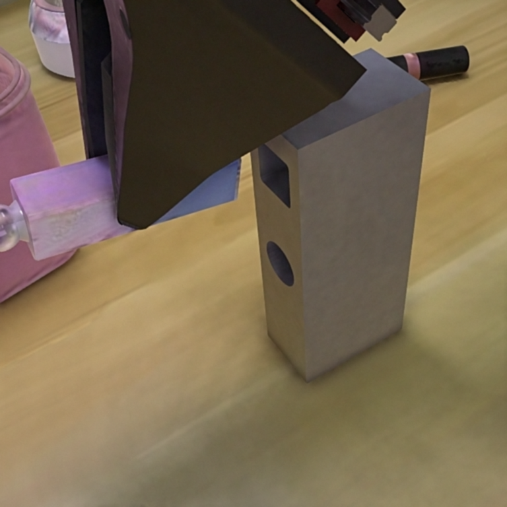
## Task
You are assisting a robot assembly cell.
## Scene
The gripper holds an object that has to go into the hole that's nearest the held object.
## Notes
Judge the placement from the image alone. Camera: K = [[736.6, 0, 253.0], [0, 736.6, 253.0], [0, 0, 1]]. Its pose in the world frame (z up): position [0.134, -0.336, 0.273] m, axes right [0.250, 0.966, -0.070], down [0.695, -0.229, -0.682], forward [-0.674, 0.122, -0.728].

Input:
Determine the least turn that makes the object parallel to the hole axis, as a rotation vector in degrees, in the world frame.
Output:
[8, 2, 2]
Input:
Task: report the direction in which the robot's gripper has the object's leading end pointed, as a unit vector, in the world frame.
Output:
[-0.25, 0.96, -0.14]
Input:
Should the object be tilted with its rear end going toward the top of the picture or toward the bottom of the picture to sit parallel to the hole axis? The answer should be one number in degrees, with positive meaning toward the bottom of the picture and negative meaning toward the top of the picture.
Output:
8
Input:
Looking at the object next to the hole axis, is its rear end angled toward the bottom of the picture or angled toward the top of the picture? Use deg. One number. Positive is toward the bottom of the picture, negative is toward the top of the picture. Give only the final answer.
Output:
-8
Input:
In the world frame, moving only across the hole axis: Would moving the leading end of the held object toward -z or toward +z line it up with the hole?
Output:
-z
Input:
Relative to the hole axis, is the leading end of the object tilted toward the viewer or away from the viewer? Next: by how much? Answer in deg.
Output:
away, 4°
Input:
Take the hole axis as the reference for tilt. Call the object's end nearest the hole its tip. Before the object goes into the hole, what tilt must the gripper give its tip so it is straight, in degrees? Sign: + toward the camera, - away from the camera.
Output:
+4°
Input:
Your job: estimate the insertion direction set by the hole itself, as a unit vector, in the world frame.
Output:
[-0.30, 0.96, 0.00]
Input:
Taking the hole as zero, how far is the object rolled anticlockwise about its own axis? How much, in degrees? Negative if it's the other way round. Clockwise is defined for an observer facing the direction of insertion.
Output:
-5
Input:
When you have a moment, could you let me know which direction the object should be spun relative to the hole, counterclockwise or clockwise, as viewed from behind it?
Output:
Counterclockwise
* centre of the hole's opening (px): [273, 173]
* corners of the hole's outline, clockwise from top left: [256, 136], [288, 166], [290, 210], [260, 179]
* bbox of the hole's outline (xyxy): [256, 136, 290, 210]
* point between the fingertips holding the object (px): [99, 189]
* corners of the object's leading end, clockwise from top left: [216, 124], [242, 158], [238, 200], [213, 167]
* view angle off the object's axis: 67°
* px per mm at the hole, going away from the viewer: 1.1
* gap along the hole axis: 14.0 mm
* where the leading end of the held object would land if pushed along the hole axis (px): [262, 146]
